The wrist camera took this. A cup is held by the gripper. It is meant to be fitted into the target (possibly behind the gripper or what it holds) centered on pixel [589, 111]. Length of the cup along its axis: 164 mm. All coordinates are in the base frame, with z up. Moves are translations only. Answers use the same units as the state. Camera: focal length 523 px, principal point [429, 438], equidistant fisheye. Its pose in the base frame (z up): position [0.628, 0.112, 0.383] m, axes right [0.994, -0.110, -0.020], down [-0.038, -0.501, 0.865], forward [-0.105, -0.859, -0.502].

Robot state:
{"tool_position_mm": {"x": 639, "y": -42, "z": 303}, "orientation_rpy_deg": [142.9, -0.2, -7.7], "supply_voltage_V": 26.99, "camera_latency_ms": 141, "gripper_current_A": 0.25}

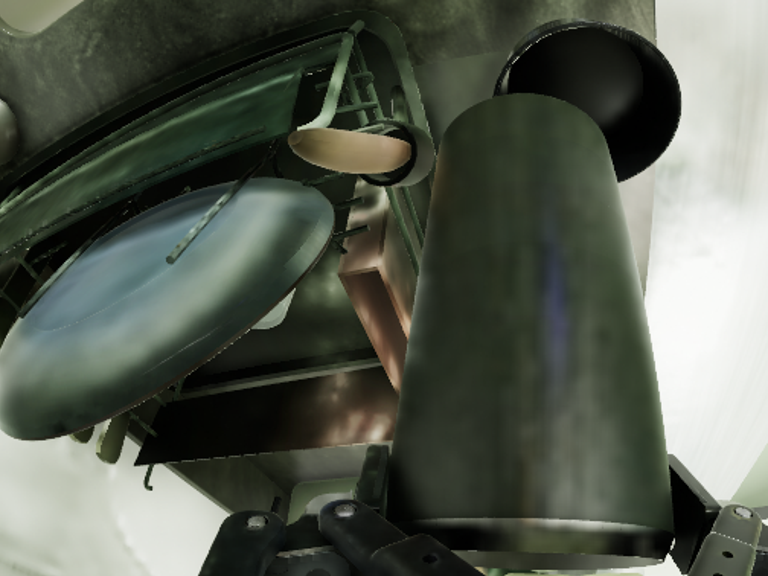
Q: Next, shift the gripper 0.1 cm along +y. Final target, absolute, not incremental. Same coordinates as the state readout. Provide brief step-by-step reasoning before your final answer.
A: Now at {"x": 639, "y": -42, "z": 303}
Move by {"x": 0, "y": 1, "z": 0}
x: 639 + 0 = 639
y: -42 + 1 = -41
z: 303 + 0 = 303
=> {"x": 639, "y": -41, "z": 303}
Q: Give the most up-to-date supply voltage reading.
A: 26.99 V
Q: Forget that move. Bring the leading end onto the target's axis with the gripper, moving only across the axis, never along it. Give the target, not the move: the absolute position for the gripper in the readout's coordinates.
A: {"x": 671, "y": -29, "z": 303}
